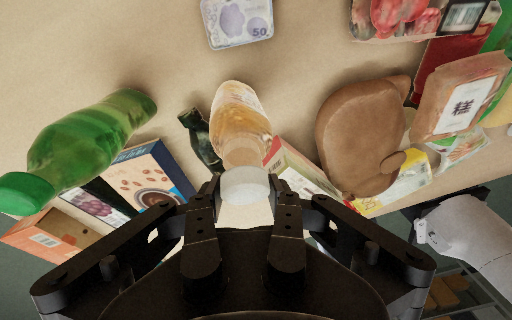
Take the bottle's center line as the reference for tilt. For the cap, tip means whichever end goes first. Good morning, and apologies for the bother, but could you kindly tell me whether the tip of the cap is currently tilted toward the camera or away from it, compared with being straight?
Toward
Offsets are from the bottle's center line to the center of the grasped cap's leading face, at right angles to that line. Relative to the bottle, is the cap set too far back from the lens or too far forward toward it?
Too far back from the lens, 8 mm.
